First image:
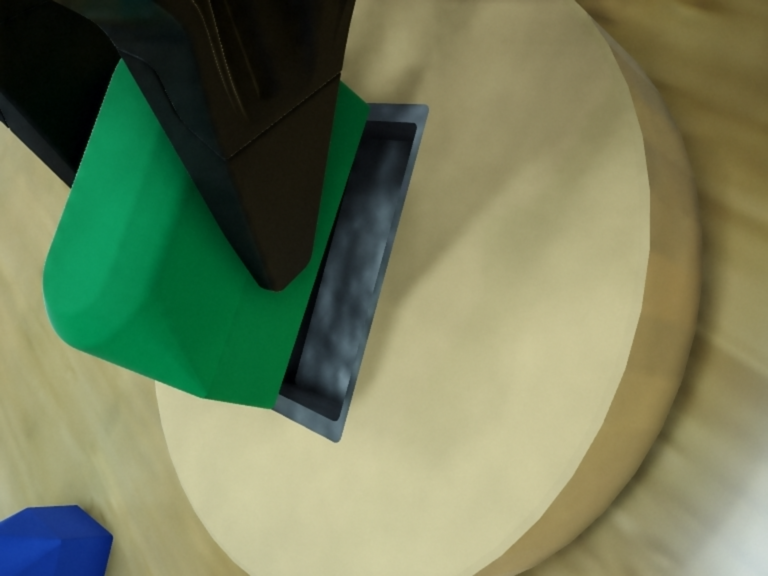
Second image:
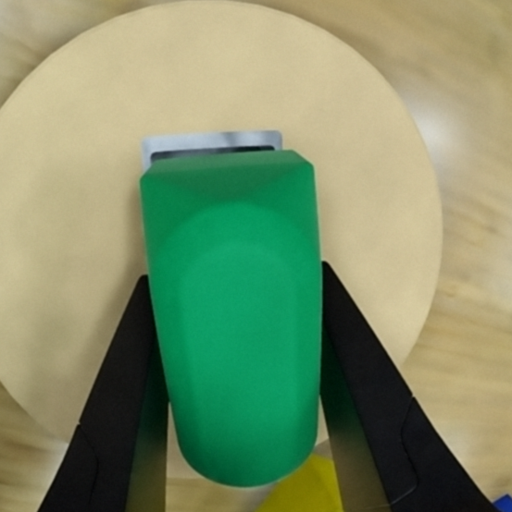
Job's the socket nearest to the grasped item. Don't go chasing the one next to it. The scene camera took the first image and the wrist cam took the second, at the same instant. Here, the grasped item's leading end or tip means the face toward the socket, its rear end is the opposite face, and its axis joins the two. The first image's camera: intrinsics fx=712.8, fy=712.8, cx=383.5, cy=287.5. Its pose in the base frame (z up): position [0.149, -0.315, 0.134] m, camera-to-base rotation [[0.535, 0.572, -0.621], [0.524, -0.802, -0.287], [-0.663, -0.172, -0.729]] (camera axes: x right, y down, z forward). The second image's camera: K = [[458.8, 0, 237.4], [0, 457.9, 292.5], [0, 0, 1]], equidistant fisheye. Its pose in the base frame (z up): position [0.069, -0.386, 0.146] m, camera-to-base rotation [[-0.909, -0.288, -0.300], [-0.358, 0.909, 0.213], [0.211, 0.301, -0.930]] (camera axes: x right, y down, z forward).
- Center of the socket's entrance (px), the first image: [326, 260]
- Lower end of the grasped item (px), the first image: [265, 241]
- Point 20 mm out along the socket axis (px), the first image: [257, 240]
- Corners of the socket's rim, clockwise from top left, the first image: [317, 118], [418, 122], [337, 423], [247, 378]
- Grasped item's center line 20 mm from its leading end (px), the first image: [197, 209]
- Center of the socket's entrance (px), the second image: [220, 268]
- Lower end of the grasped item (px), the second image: [234, 287]
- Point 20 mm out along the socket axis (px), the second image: [235, 289]
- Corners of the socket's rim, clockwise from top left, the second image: [149, 152], [275, 145], [280, 366], [171, 381]
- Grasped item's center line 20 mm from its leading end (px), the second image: [238, 328]
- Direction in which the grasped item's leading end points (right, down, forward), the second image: [-0.05, -0.42, 0.91]
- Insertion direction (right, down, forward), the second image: [-0.21, -0.30, 0.93]
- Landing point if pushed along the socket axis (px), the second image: [221, 269]
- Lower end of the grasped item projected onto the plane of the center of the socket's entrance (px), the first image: [326, 258]

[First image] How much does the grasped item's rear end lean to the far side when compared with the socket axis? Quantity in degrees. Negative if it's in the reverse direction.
-10

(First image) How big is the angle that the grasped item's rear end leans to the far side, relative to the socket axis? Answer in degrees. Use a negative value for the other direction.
-10

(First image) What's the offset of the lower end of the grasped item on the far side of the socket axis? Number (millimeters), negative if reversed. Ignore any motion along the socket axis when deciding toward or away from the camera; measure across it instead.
0

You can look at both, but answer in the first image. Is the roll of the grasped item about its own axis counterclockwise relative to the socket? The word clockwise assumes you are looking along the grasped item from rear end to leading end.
Yes

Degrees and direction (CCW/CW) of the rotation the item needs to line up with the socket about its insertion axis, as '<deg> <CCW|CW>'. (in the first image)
2 CW

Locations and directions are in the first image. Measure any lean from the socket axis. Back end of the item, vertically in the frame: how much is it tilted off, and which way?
7°, up
